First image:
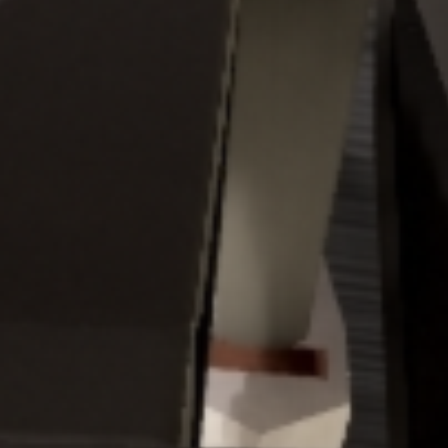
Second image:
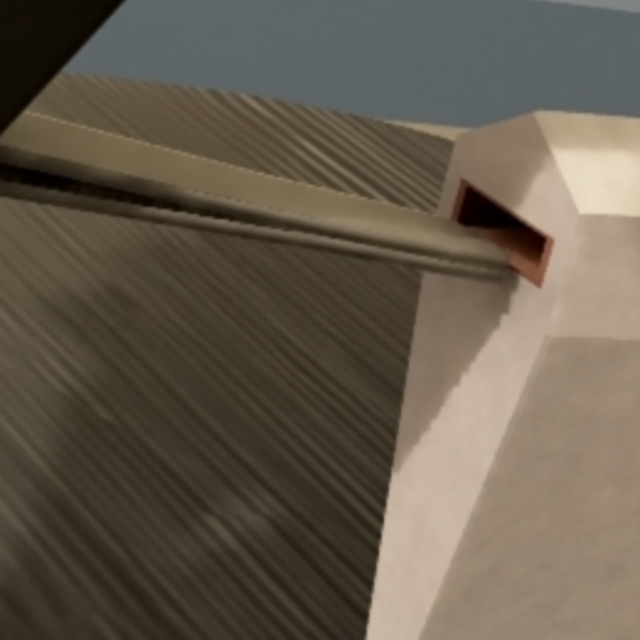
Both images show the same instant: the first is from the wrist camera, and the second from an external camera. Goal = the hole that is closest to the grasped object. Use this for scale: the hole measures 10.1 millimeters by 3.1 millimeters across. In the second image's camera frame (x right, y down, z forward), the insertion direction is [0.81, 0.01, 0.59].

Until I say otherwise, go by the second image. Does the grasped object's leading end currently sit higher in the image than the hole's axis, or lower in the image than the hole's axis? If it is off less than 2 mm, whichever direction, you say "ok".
ok
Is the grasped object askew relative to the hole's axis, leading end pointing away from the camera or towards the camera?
away
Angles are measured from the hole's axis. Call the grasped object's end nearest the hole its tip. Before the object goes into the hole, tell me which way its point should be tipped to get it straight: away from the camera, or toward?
Toward
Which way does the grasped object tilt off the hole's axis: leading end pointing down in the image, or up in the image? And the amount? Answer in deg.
7° down
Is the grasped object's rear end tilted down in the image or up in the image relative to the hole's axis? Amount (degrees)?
7° up
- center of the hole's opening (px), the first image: (258, 357)
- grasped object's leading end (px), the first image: (260, 338)
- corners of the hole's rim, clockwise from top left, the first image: (199, 339), (316, 349), (318, 376), (199, 365)
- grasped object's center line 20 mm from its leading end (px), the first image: (276, 185)
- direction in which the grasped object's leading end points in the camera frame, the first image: [-0.09, 0.63, 0.77]
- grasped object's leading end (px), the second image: (486, 254)
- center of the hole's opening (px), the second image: (500, 232)
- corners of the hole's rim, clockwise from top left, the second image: (466, 184), (547, 238), (535, 281), (455, 226)
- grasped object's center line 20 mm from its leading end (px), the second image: (269, 207)
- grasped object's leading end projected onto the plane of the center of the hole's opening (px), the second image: (493, 254)
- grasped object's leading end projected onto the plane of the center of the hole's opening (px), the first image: (259, 343)
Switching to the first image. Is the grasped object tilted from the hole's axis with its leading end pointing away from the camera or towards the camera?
away
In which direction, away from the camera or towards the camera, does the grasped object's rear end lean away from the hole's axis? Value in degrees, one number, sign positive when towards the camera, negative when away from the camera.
10
